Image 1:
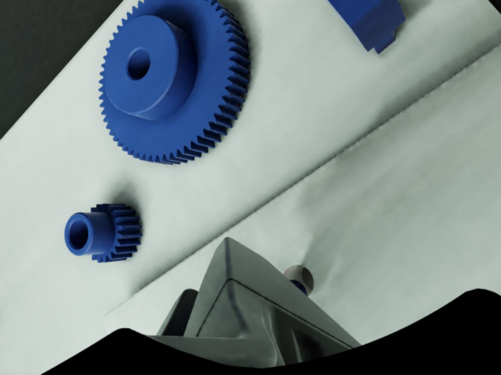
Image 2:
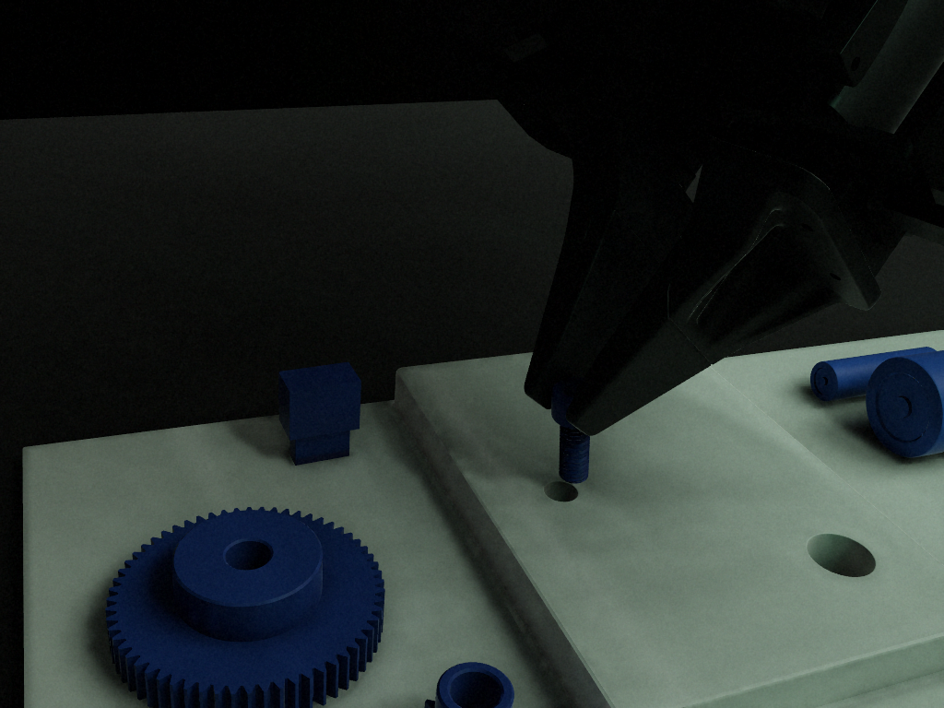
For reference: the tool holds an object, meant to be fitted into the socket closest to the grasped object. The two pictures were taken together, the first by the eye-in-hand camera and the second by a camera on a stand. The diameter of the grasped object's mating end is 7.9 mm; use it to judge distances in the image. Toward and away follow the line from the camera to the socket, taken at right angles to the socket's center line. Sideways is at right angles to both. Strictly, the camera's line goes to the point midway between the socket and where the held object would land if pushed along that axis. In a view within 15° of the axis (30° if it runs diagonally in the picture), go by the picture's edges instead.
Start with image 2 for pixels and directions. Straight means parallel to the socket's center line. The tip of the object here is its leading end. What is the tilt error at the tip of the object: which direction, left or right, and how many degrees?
Right, 6°
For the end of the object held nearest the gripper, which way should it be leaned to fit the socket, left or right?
right
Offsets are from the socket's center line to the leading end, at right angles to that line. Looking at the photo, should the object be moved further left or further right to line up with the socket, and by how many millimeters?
Further left, 2.7 mm
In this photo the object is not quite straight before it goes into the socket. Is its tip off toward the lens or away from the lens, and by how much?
Away from the lens, 6°
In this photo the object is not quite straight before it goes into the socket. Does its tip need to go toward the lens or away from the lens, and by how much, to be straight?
Toward the lens, 6°
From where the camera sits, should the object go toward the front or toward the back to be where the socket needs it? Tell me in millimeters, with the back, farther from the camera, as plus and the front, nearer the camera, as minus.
-1.2 mm
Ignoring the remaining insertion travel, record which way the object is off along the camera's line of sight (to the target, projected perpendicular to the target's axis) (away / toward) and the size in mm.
Away, 1.2 mm
